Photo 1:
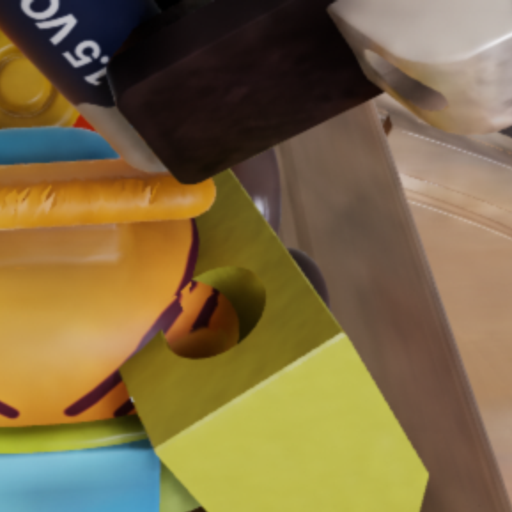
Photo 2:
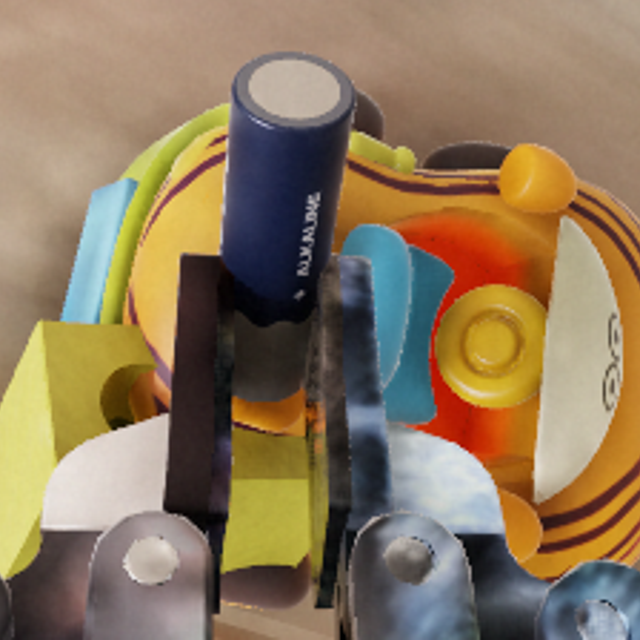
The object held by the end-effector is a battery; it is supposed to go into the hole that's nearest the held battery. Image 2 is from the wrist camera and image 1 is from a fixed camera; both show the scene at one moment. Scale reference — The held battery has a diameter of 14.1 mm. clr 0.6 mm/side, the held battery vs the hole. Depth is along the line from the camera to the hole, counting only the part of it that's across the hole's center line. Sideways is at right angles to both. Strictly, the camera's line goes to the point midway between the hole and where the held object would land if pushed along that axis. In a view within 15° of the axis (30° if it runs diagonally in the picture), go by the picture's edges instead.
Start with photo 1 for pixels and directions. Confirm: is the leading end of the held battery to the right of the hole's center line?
yes

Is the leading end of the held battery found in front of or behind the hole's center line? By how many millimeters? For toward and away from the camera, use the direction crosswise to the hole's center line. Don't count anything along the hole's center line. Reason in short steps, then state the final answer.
Photo 1: leading end at (171, 126), hole at (212, 311)
Photo 2: leading end at (260, 367), hole at (148, 406)
Let g be the gap along the axis, d the offset away from photo 1's camera, and s the offset to the right in photo 1
s ≈ 8.8 mm
In photo 1 it looks 21.6 mm out along the axis: 0.72 g + 0.69 d - 0.03 s = 21.6
In photo 2 it looks 10.8 mm across the axis (right is positive): 0.81 d + 0.58 s = 10.8
Solving: g = 23.6 mm, d = 7.0 mm
Final answer: 7.0 mm behind

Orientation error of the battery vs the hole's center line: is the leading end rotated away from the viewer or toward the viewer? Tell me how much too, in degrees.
17 degrees away

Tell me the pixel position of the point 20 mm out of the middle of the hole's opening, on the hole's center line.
(144, 215)

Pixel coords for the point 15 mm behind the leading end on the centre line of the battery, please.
(118, 62)

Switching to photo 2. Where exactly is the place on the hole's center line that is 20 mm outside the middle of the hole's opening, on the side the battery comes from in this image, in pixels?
(193, 329)

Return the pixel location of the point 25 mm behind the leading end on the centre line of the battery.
(275, 244)

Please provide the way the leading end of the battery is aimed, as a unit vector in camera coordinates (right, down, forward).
[-0.11, 0.75, 0.65]

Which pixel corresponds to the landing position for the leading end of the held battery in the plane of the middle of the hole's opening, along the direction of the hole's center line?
(202, 456)

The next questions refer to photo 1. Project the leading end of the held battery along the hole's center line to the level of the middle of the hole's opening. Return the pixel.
(247, 246)

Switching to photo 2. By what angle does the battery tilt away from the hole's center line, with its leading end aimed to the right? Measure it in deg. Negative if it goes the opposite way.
16
